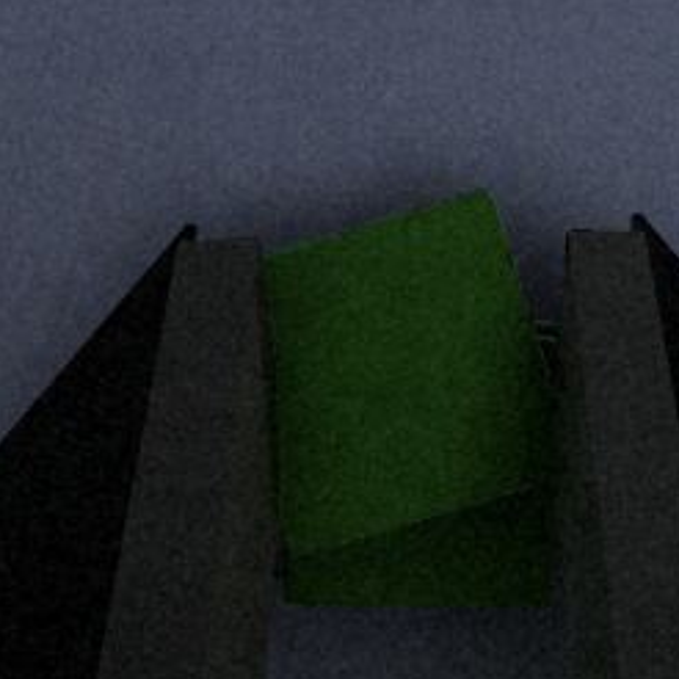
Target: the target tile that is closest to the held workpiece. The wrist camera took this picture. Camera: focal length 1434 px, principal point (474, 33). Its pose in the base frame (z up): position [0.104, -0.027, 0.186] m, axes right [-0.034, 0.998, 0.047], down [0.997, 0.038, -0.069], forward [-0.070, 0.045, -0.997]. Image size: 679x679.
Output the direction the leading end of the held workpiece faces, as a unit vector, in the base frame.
[-0.22, 0.02, -0.98]
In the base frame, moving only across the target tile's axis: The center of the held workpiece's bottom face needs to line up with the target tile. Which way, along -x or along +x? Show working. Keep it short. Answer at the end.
Move right ≈ 3.0 mm, along [-0.03, 1.00, 0.00]
Move down in the image ≈ 12.6 mm, along [1.00, 0.03, 0.00]
x: 3.0 × -0.03 + 12.6 × 1.0 = 12.5 mm
Answer: +x
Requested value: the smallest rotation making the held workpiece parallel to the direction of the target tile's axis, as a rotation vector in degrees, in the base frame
[-1, -13, 0]
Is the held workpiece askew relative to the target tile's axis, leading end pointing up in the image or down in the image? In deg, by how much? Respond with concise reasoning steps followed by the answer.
Leading end at (389, 366)
10 mm back along its center line: (385, 415)
If it were straight, that would be at (388, 387)
The difference has a component of 28.1 px down in the image
At about 12.94 px/mm, that's 28.1 / 12.94 = 2.2 mm
Its back end leans asin(2.2 / 10) = 13° that way, so its leading end points up in the image
Answer: 13 deg up
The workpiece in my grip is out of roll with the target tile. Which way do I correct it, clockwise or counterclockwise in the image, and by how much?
Clockwise, by 19°.
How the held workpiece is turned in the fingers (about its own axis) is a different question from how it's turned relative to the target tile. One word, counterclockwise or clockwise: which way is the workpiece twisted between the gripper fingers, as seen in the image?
counterclockwise
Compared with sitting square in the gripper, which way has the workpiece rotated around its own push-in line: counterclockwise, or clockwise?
It has rotated counterclockwise, by 16 degrees.
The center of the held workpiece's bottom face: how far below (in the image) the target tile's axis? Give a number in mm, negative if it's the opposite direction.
-12.6
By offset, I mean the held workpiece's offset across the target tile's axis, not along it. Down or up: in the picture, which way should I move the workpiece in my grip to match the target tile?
down
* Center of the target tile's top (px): (421, 471)
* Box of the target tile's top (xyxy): [280, 330, 559, 611]
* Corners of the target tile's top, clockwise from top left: (292, 330), (559, 338), (551, 611), (280, 606)
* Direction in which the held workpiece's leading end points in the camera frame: [-0.02, -0.15, 0.99]
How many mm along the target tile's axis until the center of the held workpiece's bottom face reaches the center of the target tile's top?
Hard to tell when looking along the axis: probably 4 to 20 mm. A side view would help.
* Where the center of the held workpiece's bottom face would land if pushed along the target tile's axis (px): (391, 338)
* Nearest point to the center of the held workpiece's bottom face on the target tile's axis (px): (423, 517)
